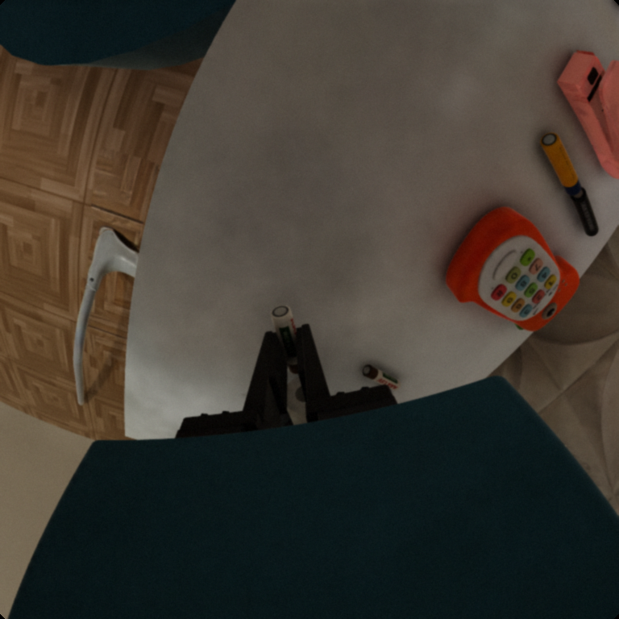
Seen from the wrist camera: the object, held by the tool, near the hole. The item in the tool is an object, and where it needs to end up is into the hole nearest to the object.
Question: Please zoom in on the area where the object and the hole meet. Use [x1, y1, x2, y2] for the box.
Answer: [260, 300, 380, 420]
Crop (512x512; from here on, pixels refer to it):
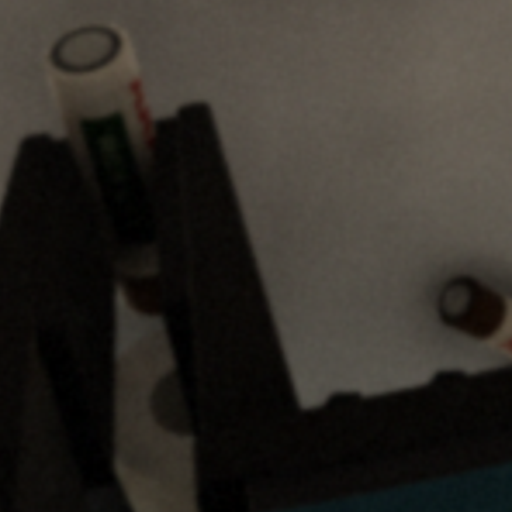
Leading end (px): [160, 294]
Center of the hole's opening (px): [192, 399]
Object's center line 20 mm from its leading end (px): [130, 195]
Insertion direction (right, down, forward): [0.16, 0.75, 0.65]
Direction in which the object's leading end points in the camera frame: [0.16, 0.76, 0.63]
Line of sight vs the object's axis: 40.4 deg
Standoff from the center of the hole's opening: 26.4 mm
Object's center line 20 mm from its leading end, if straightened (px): [131, 197]
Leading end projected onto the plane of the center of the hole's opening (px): [193, 398]
